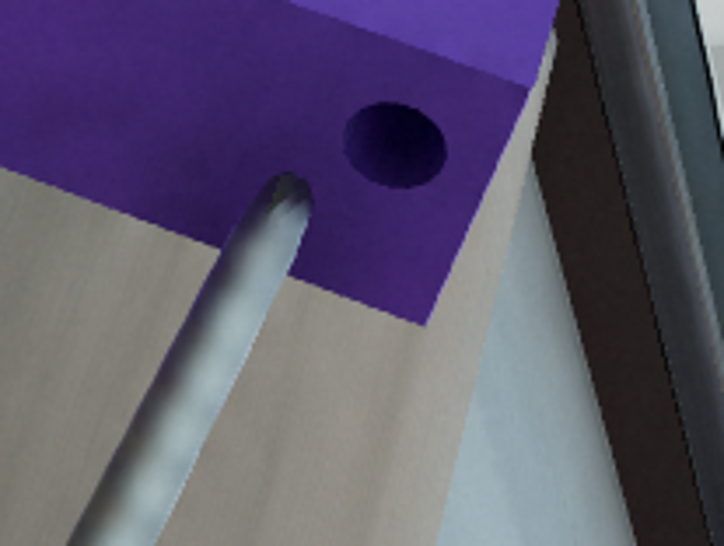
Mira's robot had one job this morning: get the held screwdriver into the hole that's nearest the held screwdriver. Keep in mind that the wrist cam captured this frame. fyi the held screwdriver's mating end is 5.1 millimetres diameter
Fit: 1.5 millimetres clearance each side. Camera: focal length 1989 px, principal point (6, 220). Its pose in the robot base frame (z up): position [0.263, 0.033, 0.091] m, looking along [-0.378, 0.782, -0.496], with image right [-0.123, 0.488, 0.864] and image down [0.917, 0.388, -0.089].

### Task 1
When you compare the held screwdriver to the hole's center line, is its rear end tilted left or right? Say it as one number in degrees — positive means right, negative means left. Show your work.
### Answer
Leading end at (295, 179)
30 mm back along its center line: (161, 440)
If it were straight, that would be at (187, 438)
The difference has a component of 24.2 px left
At about 14.71 px/mm, that's 24.2 / 14.71 = 1.6 mm
Its rear end leans asin(1.6 / 30) = 3° that way, so its leading end points right
=> -3
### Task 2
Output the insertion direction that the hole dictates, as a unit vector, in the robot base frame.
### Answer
[-0.87, 0.50, 0.00]
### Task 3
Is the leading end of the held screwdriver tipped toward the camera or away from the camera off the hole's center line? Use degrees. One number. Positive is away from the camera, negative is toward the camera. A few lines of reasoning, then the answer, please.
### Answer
If it were straight, the held screwdriver would be seen about 40° from end-on
It's seen about 42° from end-on
Its rear end leans 42 - 40 = 2° away from the camera, so its leading end points toward the camera
=> -2
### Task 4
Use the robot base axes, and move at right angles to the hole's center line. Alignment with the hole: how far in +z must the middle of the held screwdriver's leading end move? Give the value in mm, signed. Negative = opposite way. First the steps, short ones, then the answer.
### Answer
Move right ≈ 6.2 mm, along [0.27, 0.48, 0.84]
Move away from the camera ≈ -3.8 mm, along [0.42, 0.73, -0.55]
z: 6.2 × 0.84 + -3.8 × -0.55 = 7.3 mm
=> 7.3
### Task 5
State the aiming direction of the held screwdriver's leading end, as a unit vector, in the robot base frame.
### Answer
[-0.87, 0.49, 0.07]
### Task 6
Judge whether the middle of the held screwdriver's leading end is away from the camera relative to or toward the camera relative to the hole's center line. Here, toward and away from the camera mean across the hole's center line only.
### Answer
Away
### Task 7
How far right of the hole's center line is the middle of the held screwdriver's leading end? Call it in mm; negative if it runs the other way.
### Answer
-6.2
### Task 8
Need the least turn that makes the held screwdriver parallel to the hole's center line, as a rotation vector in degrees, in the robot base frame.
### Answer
[-2, -3, 0]
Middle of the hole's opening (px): (394, 146)
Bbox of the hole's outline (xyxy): [342, 102, 446, 188]
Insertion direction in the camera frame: [0.35, -0.60, 0.72]
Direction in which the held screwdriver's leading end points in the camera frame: [0.41, -0.61, 0.68]
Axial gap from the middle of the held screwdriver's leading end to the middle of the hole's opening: 3.4 mm
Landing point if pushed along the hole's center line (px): (306, 154)
